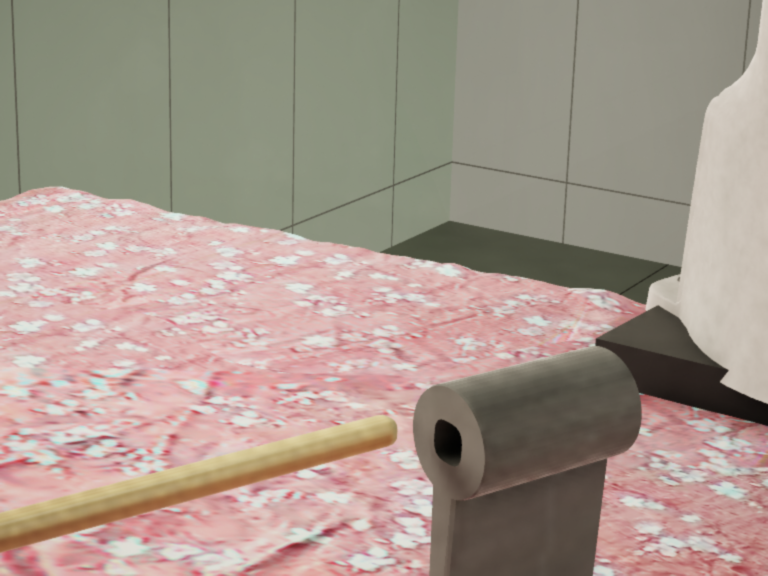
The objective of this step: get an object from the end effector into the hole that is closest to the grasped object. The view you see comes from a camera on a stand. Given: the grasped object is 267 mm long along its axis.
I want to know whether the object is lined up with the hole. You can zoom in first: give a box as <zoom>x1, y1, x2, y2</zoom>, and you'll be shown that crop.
<zoom>290, 260, 560, 530</zoom>
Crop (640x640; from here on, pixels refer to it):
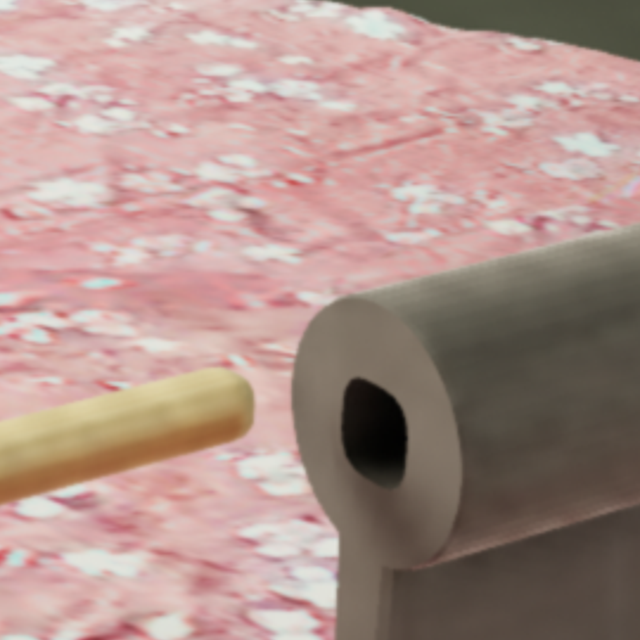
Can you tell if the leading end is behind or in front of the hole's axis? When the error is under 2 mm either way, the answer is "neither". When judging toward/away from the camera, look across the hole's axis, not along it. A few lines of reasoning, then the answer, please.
Leading end at (244, 398), hole at (374, 433)
Gap along the axis ≈ 8.4 mm
Pushed straight in, it lands at (313, 380)
Its miss has a component of 44.5 px away from the viewer
Scale that way ≈ 5.89 px/mm
Offset = 44.5 / 5.89 = 7.6 mm
=> behind
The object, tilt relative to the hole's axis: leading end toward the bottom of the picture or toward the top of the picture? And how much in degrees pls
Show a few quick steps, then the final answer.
Leading end at (244, 398)
20 mm back along its center line: (72, 444)
If it were straight, that would be at (72, 443)
The difference has a component of 0.9 px toward the bottom of the picture
At about 10.68 px/mm, that's 0.9 / 10.68 = 0.1 mm
Its rear end leans asin(0.1 / 20) = 0° that way
=> 0°
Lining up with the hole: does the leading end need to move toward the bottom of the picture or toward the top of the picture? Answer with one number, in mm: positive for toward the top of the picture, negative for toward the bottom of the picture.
-6.5
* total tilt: 0°
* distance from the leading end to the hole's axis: 9.9 mm
